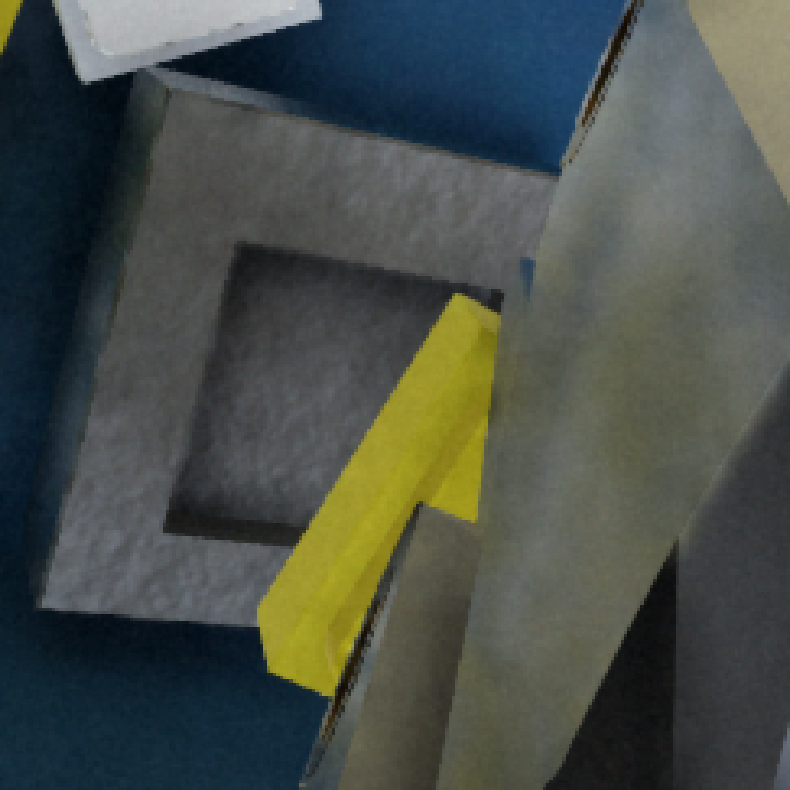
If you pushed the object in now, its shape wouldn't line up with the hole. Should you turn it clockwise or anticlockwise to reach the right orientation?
Turn it anticlockwise.
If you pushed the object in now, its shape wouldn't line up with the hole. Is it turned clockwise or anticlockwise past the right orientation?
It's turned clockwise past it.
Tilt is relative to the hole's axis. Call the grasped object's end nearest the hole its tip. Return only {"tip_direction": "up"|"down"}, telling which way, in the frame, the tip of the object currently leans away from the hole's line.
{"tip_direction": "up"}
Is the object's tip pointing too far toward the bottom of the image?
No
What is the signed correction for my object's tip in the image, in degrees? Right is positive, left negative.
-5°
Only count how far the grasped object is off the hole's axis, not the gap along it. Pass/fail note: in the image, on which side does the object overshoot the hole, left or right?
Left
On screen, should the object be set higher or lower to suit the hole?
lower
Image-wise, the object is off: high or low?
High
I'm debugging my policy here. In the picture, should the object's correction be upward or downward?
Downward
